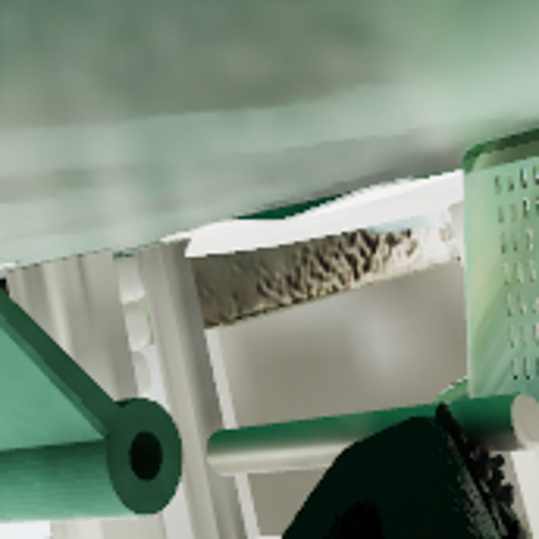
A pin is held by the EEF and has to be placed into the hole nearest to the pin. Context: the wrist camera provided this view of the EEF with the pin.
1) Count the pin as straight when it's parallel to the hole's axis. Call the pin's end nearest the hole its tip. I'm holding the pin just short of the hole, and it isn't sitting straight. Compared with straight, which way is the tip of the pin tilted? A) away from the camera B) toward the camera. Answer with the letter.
A
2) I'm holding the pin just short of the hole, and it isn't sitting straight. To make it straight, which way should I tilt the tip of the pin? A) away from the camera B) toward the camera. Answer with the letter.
B
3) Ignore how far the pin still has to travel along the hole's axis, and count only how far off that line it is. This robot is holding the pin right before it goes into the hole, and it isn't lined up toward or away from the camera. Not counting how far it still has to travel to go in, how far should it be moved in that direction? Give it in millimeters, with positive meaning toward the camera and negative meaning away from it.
+5.7 mm
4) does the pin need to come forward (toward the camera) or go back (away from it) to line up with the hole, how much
forward, 5.7 mm
